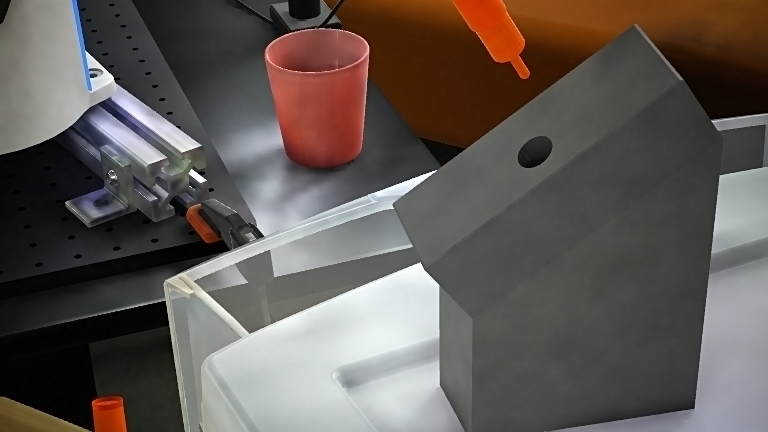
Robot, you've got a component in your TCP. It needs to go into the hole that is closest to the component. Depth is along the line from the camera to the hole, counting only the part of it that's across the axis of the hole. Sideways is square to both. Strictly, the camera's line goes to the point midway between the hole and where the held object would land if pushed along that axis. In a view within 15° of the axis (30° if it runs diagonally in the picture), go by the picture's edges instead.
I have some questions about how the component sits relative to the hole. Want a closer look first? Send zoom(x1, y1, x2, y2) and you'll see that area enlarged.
zoom(400, 0, 700, 300)
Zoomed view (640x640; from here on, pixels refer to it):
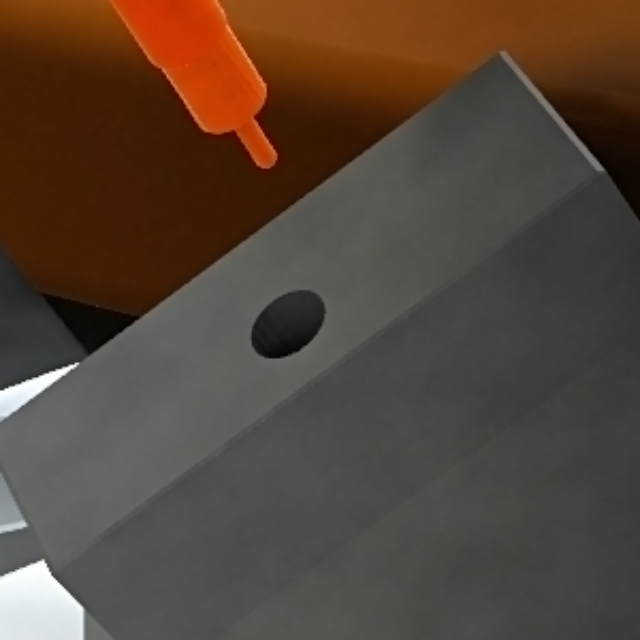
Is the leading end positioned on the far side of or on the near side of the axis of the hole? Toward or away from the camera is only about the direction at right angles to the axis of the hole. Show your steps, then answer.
Leading end at [270, 164], hole at [287, 324]
Gap along the axis ≈ 17.8 mm
Pushed straight in, it lands at [347, 264]
Its miss has a component of 10.5 px to the far side
Scale that way ≈ 5.97 px/mm
Offset = 10.5 / 5.97 = 1.8 mm
=> far side
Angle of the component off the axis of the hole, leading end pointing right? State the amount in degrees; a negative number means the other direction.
-4
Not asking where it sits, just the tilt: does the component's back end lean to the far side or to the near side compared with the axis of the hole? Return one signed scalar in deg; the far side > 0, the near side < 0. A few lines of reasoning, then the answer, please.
If it were straight, the component would be seen about 51° from end-on
It's seen about 52° from end-on
Its back end leans 52 - 51 = 1° to the far side, so its leading end points to the near side
=> 1
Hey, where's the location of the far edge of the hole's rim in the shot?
[271, 302]
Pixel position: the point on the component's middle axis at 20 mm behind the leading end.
[187, 36]
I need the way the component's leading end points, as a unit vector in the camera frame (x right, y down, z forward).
[0.48, 0.60, 0.63]
